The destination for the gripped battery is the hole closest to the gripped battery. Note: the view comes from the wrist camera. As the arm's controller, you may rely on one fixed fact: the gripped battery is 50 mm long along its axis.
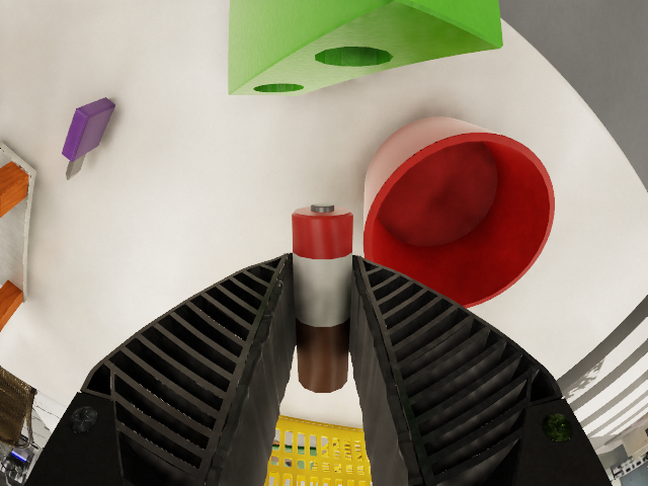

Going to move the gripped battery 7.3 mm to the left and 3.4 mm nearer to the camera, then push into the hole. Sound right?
Not yet. That move goes the wrong way. Shift the gripped battery 7.3 mm to the right and 3.4 mm nearer to the camera. Then push it straight in.

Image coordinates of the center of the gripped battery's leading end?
(322, 204)

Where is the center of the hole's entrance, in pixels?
(353, 57)

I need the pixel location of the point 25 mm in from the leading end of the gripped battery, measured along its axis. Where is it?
(322, 302)

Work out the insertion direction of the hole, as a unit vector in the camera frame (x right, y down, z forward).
[-0.01, -0.95, -0.30]

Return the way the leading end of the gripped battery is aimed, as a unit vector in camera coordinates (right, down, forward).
[0.00, -0.96, -0.27]

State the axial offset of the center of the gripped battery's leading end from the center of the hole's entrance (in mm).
32.9

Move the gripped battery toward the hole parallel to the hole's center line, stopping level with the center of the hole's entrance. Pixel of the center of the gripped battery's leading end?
(320, 61)

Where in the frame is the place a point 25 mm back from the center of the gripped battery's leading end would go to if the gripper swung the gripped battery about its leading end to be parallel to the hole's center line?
(324, 301)
